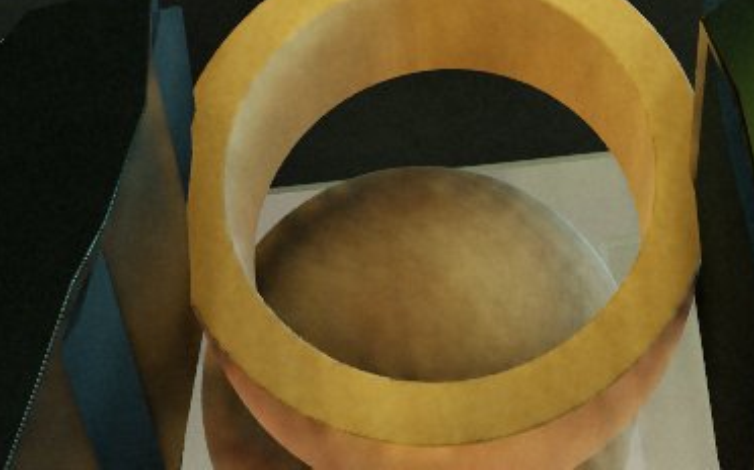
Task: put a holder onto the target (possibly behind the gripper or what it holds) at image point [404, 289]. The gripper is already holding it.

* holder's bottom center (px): [447, 241]
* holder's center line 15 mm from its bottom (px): [439, 163]
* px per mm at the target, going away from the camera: 11.0
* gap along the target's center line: 7.8 mm
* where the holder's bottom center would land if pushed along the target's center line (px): [451, 280]
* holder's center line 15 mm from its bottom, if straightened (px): [438, 153]

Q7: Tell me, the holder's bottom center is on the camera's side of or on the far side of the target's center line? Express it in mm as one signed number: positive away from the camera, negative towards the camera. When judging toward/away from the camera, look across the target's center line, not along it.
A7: 0.1

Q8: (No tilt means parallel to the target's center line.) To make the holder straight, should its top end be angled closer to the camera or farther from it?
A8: It should be angled farther from the camera.

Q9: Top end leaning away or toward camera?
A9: toward
